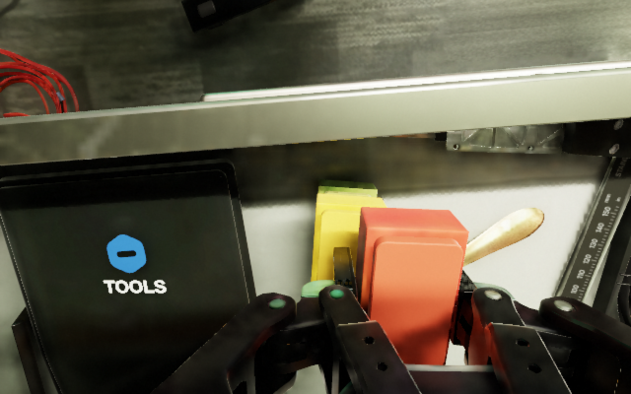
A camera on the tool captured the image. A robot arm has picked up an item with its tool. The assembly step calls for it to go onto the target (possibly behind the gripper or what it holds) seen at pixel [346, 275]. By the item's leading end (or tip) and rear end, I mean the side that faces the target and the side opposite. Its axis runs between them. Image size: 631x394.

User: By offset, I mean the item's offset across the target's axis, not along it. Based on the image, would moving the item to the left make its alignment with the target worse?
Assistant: No
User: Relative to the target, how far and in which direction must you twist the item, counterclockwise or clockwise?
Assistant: Twist it 2° clockwise.
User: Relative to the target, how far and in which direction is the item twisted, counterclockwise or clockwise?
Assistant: It's twisted 2° counterclockwise.
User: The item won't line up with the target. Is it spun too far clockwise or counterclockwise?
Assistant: It's spun 2° too far counterclockwise.
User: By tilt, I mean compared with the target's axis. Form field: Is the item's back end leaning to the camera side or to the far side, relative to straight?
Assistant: The back end leans 6° to the far side.
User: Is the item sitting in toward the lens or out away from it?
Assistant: in
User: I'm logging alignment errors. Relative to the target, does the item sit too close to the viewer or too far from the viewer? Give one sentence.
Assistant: It sits too close to the viewer.
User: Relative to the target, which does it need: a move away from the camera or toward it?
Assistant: away
